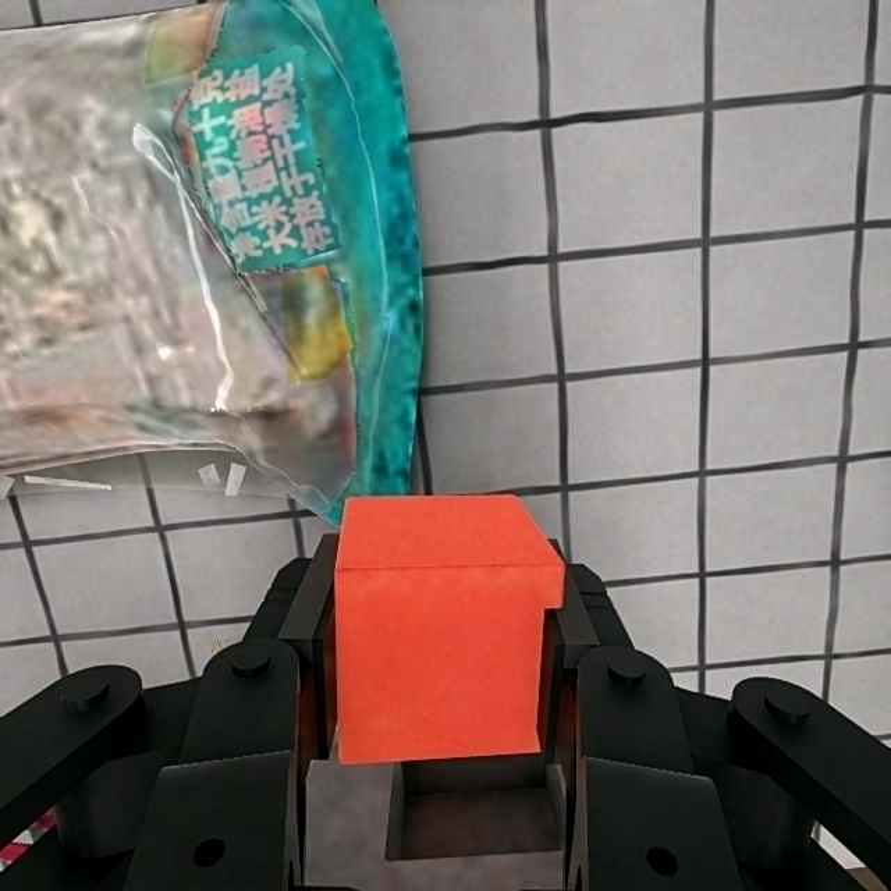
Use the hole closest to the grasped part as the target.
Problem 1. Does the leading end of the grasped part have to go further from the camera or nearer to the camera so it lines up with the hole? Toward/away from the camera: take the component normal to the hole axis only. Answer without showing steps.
further

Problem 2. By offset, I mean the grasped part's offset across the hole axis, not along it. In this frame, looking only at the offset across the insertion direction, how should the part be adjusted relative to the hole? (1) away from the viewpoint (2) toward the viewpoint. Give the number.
1

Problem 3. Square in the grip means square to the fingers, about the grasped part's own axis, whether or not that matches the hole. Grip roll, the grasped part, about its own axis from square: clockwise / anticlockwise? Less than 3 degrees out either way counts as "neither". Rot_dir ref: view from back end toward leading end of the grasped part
anticlockwise

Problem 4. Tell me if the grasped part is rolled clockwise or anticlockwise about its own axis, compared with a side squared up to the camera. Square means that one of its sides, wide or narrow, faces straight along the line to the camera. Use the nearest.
anticlockwise

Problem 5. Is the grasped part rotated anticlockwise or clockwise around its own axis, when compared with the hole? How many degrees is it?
6 degrees anticlockwise

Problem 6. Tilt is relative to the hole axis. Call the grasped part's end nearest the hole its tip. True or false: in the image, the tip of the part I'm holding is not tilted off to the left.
False

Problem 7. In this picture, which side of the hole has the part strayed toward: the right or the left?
It has strayed toward the left.
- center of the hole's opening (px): (475, 781)
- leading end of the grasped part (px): (437, 694)
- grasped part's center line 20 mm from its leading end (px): (439, 600)
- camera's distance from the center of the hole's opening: 15.4 cm
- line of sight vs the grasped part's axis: 54 degrees
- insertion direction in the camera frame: [0.07, 0.97, 0.25]
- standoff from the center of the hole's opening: 31.1 mm
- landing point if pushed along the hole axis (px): (448, 823)
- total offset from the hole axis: 12.2 mm
